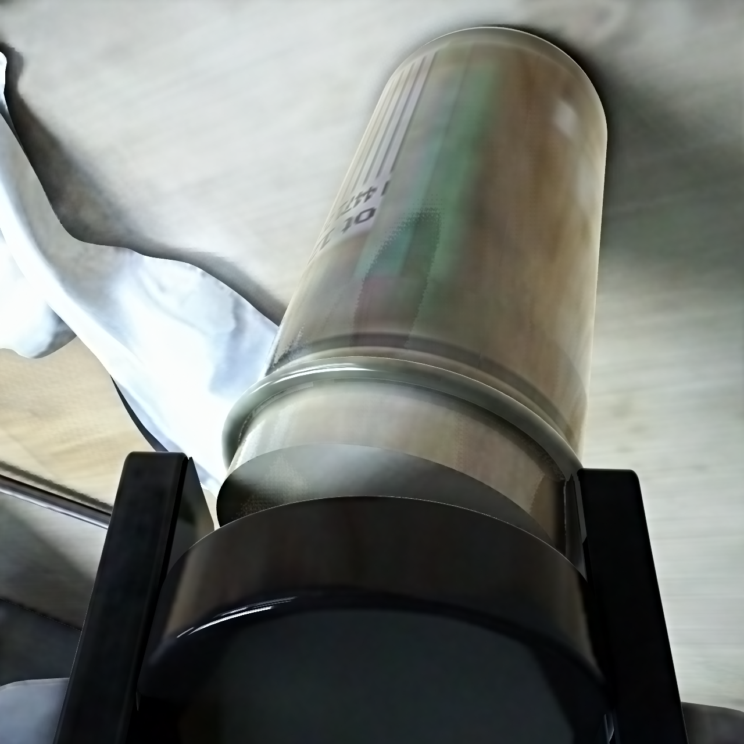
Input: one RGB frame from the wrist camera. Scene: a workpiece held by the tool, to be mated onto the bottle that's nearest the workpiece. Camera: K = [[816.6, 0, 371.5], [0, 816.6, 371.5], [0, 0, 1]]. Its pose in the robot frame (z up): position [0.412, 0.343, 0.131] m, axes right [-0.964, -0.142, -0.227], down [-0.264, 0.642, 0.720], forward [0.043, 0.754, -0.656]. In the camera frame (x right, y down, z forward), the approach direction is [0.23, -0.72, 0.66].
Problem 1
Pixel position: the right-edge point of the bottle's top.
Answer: (558, 600)

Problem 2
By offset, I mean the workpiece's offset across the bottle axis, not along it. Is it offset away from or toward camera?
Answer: Toward

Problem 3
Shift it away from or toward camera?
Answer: Away

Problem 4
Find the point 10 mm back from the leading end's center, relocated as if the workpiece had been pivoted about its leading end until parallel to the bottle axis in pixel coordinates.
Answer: (356, 721)

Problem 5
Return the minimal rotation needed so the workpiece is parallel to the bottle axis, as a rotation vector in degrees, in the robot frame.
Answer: [-7, 10, 0]

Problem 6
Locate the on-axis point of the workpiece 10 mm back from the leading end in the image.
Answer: (374, 719)

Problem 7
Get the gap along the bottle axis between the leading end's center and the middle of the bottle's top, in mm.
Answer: 12.0 mm

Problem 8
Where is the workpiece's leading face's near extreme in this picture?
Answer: (407, 495)

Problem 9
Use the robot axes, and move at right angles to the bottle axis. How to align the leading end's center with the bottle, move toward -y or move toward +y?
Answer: +y

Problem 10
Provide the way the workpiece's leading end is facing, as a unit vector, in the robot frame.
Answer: [0.17, 0.13, -0.98]

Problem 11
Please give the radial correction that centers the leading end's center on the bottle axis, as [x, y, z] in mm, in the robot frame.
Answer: [1.3, 3.6, 0.0]

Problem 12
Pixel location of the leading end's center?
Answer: (377, 634)

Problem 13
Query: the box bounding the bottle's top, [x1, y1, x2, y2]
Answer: [217, 444, 561, 640]

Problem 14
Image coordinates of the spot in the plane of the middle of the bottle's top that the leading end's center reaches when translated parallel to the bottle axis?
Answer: (398, 544)

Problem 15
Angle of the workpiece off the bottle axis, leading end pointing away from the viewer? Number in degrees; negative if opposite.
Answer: 7

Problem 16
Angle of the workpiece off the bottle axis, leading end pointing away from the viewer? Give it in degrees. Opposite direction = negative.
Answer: 7

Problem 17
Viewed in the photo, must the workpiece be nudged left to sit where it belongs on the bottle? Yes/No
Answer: Yes

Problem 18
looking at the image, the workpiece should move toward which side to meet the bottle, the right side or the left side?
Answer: the left side

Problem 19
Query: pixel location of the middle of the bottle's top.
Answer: (383, 555)

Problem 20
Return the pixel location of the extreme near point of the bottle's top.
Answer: (407, 452)
